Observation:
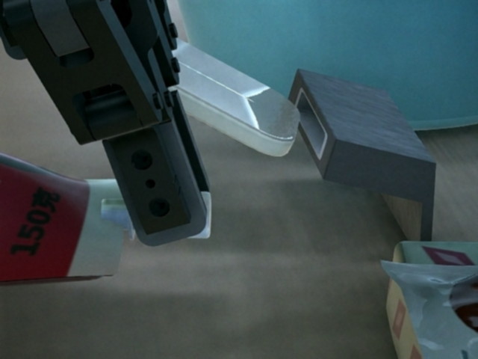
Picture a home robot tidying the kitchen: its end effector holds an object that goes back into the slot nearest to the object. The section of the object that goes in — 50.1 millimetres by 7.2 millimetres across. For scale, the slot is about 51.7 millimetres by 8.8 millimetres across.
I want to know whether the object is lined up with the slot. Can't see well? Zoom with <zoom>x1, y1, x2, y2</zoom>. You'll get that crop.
<zoom>150, 0, 400, 250</zoom>
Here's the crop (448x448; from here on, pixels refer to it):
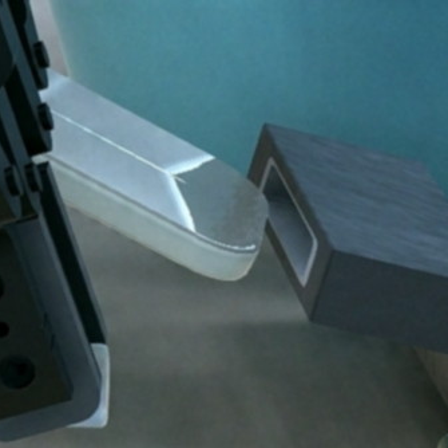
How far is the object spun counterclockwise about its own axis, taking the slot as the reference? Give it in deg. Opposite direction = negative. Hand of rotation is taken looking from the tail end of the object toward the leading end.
-5
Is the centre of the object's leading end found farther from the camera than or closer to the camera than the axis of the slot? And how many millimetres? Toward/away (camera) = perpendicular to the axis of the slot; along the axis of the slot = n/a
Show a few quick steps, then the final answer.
Leading end at (258, 240), slot at (286, 219)
Gap along the axis ≈ 7.6 mm
Pushed straight in, it lands at (293, 248)
Its miss has a component of 13.6 px closer to the camera
Scale that way ≈ 1.23 px/mm
Offset = 13.6 / 1.23 = 11.1 mm
Answer: 11.1 mm closer
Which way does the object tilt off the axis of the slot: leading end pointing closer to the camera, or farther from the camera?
closer
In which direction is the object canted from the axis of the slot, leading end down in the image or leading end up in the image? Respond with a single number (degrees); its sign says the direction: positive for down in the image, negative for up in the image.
15
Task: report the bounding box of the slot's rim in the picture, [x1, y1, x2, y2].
[260, 161, 314, 280]
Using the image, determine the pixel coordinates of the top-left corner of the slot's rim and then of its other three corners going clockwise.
(272, 161), (314, 241), (301, 280), (260, 198)
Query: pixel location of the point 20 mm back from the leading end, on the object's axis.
(173, 194)
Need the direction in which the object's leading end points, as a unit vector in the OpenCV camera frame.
[0.88, 0.47, 0.08]
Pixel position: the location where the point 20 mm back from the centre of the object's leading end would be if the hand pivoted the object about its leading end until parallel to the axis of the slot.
(166, 218)
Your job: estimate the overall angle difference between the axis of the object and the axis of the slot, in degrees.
17
